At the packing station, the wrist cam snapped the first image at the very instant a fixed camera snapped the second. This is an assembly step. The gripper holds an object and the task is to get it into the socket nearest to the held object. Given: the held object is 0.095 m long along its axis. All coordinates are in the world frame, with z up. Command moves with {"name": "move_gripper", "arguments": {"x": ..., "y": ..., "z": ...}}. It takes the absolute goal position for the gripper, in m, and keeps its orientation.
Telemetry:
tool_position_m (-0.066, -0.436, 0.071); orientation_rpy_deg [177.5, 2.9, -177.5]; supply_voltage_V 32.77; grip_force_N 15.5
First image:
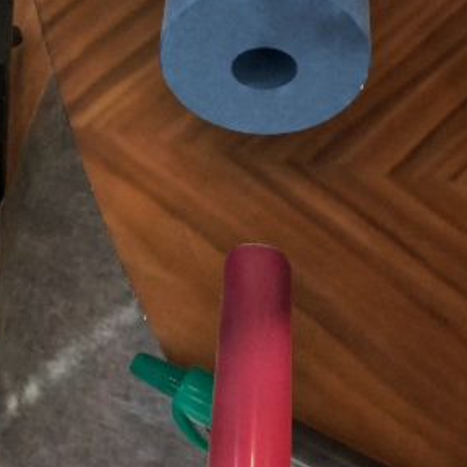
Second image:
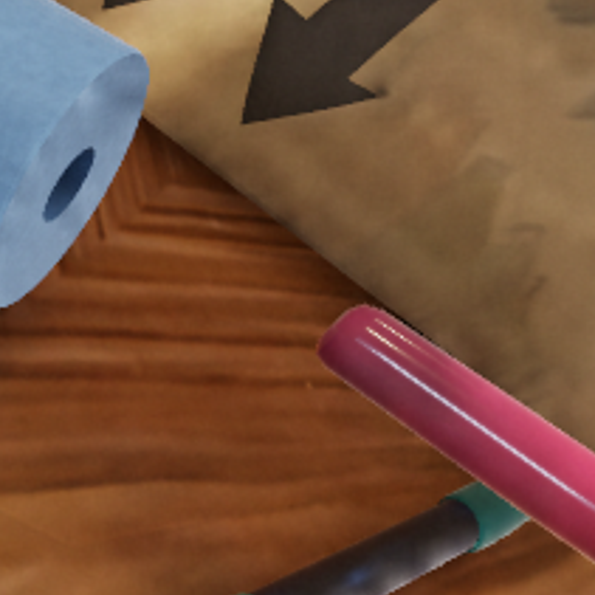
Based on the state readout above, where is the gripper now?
(-0.066, -0.436, 0.071)

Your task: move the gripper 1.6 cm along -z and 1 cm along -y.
{"name": "move_gripper", "arguments": {"x": -0.066, "y": -0.446, "z": 0.055}}
